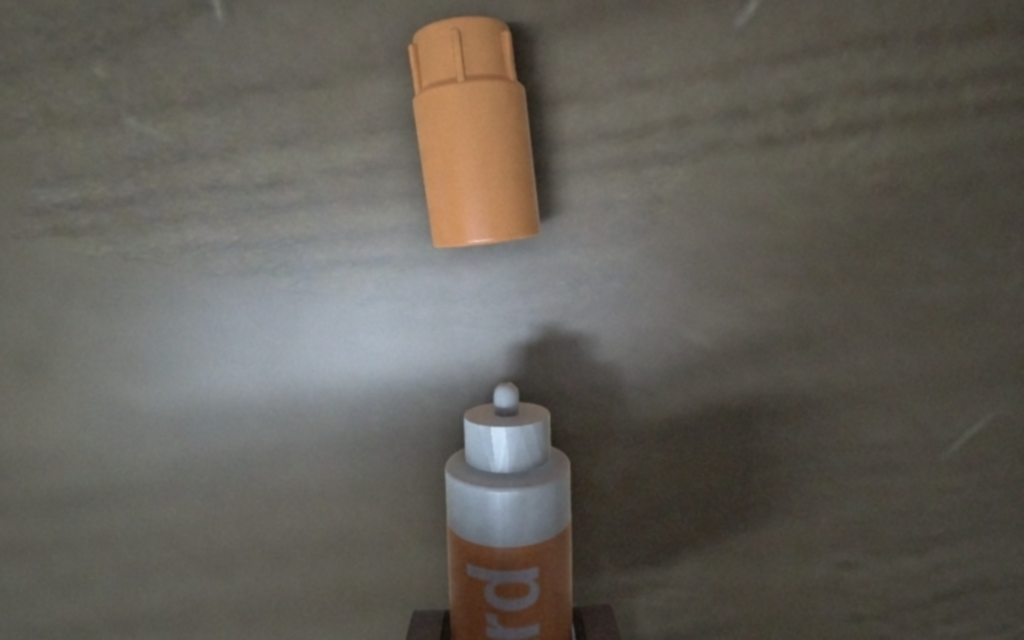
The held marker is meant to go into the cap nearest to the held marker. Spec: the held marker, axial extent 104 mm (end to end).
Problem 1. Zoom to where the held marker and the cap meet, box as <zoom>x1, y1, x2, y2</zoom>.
<zoom>220, 40, 820, 640</zoom>
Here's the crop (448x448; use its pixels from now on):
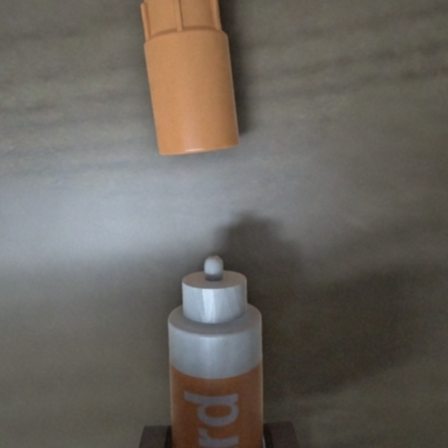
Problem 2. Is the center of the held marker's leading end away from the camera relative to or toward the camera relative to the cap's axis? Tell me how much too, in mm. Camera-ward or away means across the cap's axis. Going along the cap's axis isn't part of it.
Unclear from this view: somewhere between 15.0 mm toward and 2.0 mm toward. I'd look again from closer, or from another side.
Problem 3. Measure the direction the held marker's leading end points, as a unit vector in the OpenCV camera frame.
[-0.02, -0.99, -0.10]
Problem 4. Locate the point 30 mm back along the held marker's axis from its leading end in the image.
(217, 401)
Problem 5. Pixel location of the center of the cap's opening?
(199, 149)
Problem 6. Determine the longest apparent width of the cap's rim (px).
68 px
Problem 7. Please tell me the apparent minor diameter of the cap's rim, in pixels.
5 px
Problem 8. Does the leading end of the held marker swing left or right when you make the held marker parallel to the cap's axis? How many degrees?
Left, 6 degrees
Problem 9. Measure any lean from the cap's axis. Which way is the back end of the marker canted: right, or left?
It's canted left.
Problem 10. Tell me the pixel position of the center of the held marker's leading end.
(213, 255)
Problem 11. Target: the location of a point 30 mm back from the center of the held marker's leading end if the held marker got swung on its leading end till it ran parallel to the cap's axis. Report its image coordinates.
(230, 386)
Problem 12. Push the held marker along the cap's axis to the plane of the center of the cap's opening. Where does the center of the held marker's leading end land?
(200, 152)
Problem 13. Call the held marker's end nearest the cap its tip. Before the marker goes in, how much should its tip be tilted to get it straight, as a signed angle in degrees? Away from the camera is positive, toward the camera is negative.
-8°
